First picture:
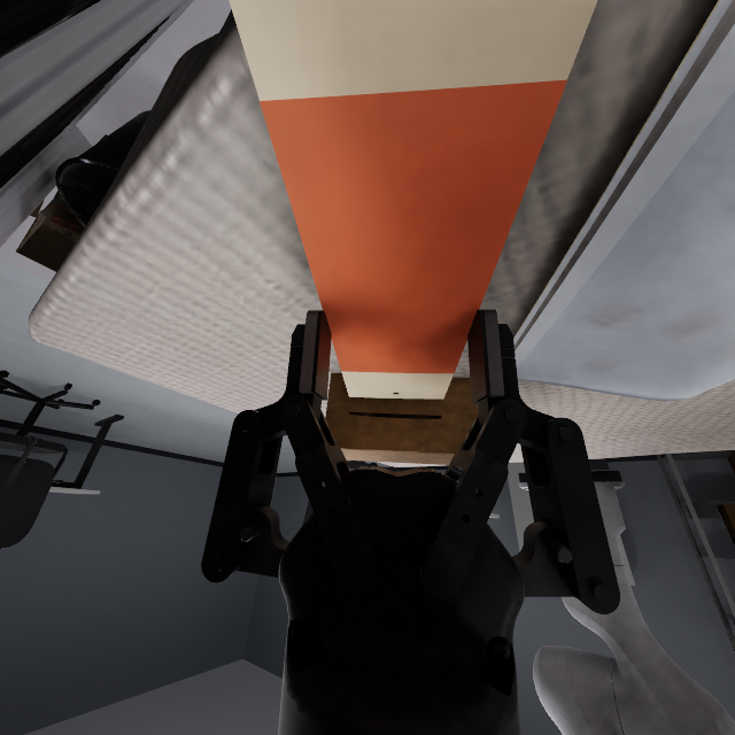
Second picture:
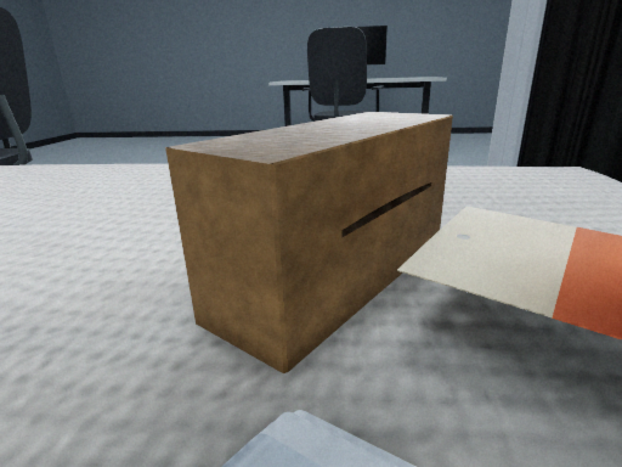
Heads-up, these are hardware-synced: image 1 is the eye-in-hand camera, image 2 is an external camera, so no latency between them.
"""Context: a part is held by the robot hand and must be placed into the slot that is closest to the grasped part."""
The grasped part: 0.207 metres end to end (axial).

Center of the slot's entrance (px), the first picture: [394, 415]
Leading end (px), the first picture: [395, 397]
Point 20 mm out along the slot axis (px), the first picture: [396, 406]
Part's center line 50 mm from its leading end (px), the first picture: [396, 362]
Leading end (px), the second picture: [438, 232]
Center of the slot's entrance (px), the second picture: [394, 203]
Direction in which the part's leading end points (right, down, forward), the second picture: [-0.80, -0.24, 0.55]
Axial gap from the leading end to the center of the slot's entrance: 17.3 mm
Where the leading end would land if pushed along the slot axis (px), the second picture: [394, 222]
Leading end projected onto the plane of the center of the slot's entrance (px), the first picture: [394, 406]
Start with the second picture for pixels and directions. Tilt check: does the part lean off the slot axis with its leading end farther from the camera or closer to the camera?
Closer
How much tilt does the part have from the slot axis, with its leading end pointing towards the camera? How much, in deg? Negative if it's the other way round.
+2
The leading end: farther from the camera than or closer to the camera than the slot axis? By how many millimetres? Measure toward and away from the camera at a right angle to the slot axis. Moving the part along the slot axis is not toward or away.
Farther, 3.1 mm
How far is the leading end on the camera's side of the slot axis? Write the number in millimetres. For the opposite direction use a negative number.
-3.1
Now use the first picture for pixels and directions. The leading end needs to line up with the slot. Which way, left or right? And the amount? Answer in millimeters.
Right, 1.2 mm
